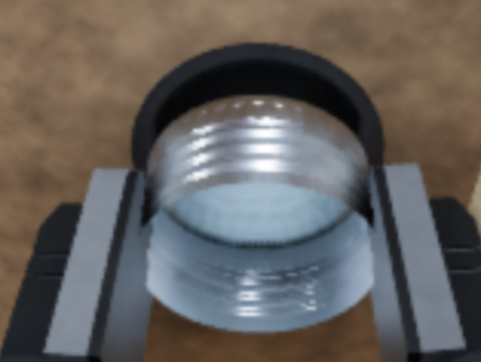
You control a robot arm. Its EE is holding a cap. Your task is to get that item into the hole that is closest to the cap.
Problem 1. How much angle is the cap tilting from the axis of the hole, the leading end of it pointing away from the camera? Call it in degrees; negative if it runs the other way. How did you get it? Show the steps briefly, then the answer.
If it were straight, the cap would be seen about 36° from end-on
It's seen about 46° from end-on
Its back end leans 46 - 36 = 10° further from the camera, so its leading end points nearer to the camera
Answer: -10
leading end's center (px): (258, 175)
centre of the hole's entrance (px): (258, 155)
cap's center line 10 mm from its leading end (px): (258, 222)
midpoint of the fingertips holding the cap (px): (258, 241)
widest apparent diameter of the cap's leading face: 220 px
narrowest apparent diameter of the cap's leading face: 153 px
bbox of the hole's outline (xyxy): [147, 59, 367, 238]
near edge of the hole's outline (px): (256, 58)
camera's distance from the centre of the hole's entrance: 13.7 cm
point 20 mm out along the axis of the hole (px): (259, 232)
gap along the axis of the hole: 5.5 mm
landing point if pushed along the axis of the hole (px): (257, 156)
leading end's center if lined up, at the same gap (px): (258, 175)
